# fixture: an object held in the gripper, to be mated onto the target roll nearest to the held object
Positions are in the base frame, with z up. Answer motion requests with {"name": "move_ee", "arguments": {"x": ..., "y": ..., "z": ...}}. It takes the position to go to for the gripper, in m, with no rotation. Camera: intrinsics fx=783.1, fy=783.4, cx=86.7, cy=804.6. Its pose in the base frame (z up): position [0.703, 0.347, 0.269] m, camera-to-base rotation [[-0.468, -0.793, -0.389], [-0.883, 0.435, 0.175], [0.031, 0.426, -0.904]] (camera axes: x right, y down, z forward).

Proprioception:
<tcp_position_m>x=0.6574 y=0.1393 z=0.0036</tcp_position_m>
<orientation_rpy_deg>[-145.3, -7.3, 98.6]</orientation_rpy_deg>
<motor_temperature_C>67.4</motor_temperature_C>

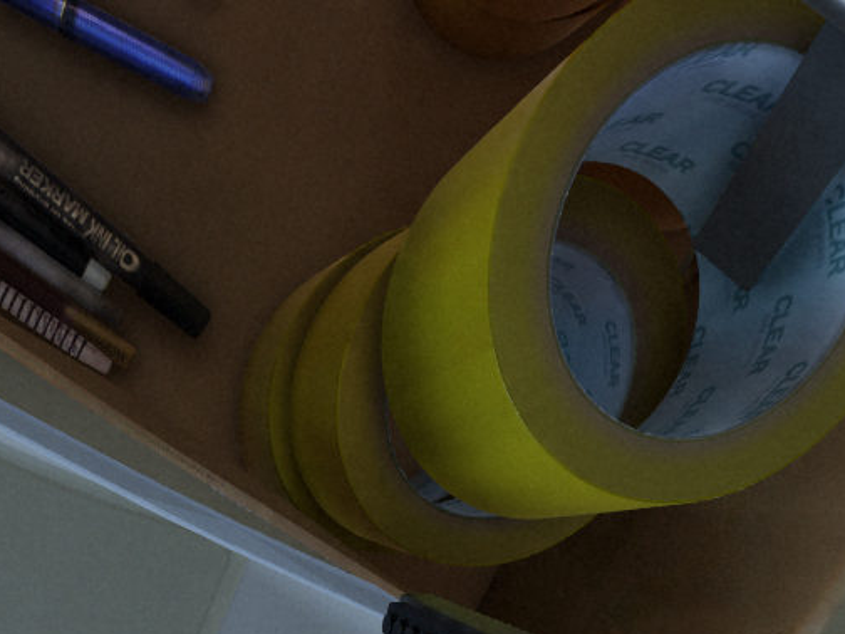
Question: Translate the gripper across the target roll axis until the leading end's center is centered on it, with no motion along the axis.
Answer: {"name": "move_ee", "arguments": {"x": 0.6454, "y": 0.1528, "z": 0.0036}}
